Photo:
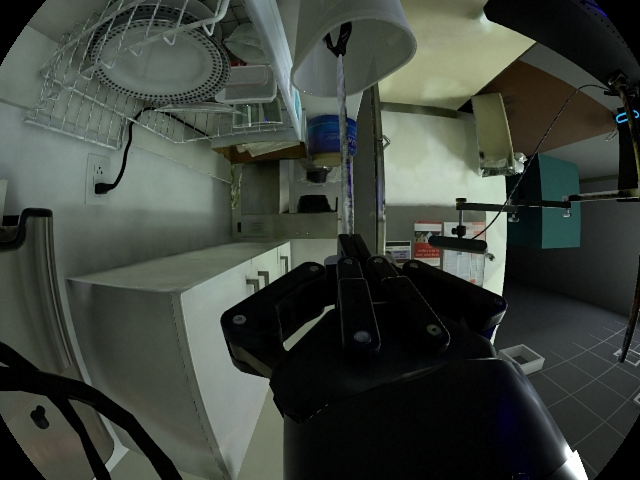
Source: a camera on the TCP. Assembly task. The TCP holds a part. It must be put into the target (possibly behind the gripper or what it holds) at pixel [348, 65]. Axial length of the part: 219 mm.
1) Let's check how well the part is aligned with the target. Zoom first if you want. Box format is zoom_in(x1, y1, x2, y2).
zoom_in(210, 0, 440, 230)
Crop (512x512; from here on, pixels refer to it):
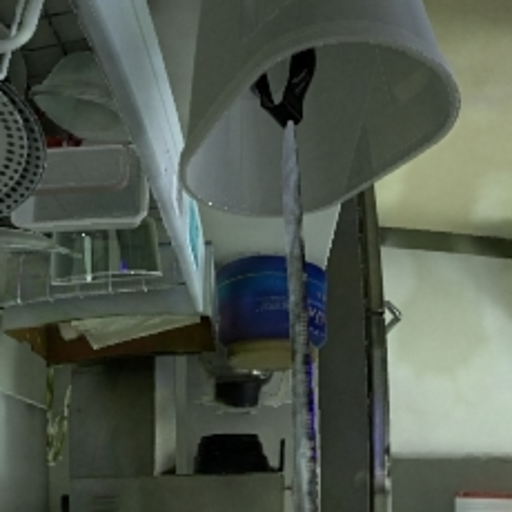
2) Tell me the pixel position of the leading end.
x=288, y=123
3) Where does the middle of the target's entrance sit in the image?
x=307, y=145
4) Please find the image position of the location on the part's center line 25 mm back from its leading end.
x=291, y=157
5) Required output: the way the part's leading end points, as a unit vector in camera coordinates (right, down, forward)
[0.00, -0.99, 0.16]
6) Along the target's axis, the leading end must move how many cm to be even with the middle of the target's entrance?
0.08 cm
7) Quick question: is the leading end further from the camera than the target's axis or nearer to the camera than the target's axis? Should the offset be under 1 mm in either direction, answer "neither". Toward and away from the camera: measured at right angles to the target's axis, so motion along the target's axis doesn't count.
Nearer
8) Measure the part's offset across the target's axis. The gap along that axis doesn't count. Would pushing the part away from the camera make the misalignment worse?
No
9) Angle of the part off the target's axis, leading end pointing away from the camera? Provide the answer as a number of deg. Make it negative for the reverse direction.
+13
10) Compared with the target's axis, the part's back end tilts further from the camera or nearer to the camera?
Nearer
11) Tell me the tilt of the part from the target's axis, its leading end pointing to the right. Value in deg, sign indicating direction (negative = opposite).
-1
